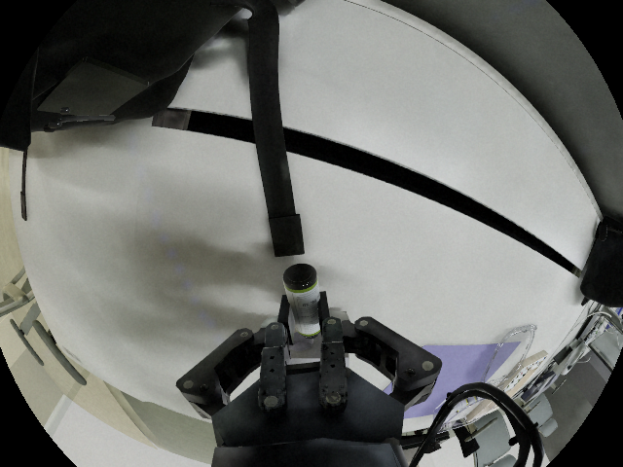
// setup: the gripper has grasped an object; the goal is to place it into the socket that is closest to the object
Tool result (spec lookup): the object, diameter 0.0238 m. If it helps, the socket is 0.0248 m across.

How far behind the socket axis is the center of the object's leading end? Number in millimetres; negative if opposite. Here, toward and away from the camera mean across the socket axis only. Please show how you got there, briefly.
Leading end at (310, 331), socket at (299, 340)
Gap along the axis ≈ 9.6 mm
Pushed straight in, it lands at (311, 338)
Its miss has a component of 0.2 px away from the viewer
Scale that way ≈ 0.79 px/mm
Offset = 0.2 / 0.79 = 0.3 mm
=> 0.3
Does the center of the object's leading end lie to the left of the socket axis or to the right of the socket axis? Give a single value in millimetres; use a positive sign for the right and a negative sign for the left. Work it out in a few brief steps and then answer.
Leading end at (310, 331), socket at (299, 340)
Gap along the axis ≈ 9.6 mm
Pushed straight in, it lands at (311, 338)
Its miss has a component of 12.1 px to the right
Scale that way ≈ 1.11 px/mm
Offset = 12.1 / 1.11 = 10.9 mm
=> 10.9
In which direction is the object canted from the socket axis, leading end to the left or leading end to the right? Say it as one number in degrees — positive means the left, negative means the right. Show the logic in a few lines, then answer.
Leading end at (310, 331)
50 mm back along its center line: (303, 293)
If it were straight, that would be at (303, 285)
The difference has a component of 1.8 px to the left
At about 1.35 px/mm, that's 1.8 / 1.35 = 1.3 mm
Its rear end leans asin(1.3 / 50) = 1° that way, so its leading end points to the right
=> -1
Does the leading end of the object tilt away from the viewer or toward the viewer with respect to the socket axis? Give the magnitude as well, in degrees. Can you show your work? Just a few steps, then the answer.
Leading end at (310, 331)
50 mm back along its center line: (303, 293)
If it were straight, that would be at (303, 285)
The difference has a component of 6.6 px toward the viewer
At about 0.76 px/mm, that's 6.6 / 0.76 = 8.7 mm
Its rear end leans asin(8.7 / 50) = 10° that way, so its leading end points away from the viewer
=> away, 10 deg
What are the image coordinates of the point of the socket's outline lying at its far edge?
(298, 331)
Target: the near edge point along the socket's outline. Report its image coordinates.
(301, 350)
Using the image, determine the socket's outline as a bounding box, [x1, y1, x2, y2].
[286, 331, 313, 351]
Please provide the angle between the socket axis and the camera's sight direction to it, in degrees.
43 deg
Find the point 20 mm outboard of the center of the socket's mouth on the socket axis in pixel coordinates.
(296, 325)
